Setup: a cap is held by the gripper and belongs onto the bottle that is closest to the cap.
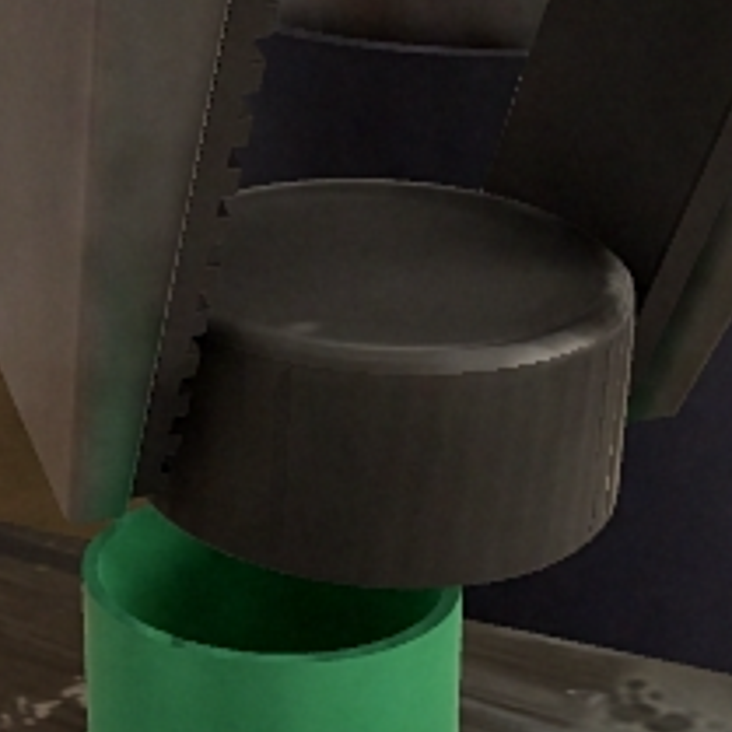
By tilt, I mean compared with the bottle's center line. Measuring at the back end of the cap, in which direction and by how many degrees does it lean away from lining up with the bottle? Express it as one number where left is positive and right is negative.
-2.2°
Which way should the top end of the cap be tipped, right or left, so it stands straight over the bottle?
It should be tipped left.
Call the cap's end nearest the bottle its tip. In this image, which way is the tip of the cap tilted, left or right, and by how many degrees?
Left, 2.2 degrees
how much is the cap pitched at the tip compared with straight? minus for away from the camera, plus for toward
-3.9°
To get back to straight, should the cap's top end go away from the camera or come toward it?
Away
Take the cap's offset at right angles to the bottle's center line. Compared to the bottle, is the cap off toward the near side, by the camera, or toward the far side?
Toward the far side, 5.2 mm.
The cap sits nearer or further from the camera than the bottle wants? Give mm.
Further, 5.2 mm.
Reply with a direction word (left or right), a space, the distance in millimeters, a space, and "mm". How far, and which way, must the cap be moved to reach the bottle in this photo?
left 6.9 mm
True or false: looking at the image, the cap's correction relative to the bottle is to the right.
False
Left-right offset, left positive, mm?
-6.9 mm
